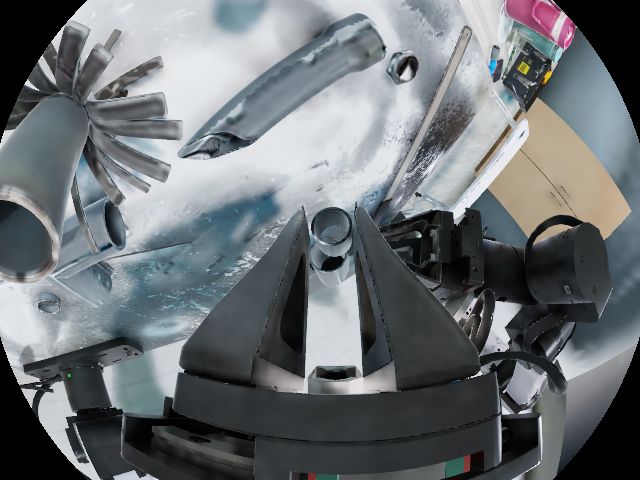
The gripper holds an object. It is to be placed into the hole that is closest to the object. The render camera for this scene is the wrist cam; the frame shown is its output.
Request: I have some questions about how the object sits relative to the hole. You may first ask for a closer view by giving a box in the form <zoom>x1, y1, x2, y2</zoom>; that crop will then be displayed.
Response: <zoom>280, 200, 390, 310</zoom>
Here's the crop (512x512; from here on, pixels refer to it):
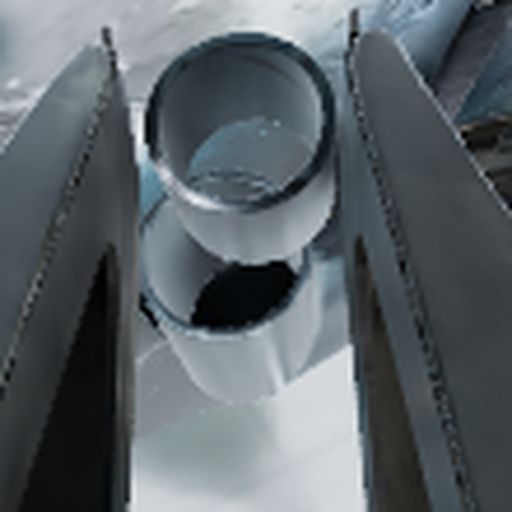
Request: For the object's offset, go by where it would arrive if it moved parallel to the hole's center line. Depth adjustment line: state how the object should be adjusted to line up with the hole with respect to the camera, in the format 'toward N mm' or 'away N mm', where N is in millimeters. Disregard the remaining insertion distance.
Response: away 6.7 mm
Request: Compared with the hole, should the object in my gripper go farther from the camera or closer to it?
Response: It should go farther from the camera.
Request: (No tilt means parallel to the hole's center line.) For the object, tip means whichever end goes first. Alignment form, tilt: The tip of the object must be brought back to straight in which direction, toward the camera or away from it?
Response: The tip must be brought back 7° toward the camera.
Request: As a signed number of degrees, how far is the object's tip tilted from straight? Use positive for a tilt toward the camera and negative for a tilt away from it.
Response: -7°
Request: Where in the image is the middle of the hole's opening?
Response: (222, 252)
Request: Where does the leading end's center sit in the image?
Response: (255, 186)
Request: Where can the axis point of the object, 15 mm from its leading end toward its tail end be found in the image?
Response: (245, 147)
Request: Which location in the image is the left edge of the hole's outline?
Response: (145, 271)
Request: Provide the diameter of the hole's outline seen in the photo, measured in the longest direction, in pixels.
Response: 158
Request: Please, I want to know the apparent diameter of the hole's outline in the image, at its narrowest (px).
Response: 147
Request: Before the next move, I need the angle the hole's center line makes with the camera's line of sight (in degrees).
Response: 20
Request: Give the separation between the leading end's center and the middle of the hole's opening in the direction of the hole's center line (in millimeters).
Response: 37.6
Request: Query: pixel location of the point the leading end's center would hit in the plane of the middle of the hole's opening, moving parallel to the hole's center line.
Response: (273, 282)
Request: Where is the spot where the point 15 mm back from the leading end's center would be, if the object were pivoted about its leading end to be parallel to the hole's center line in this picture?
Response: (244, 131)
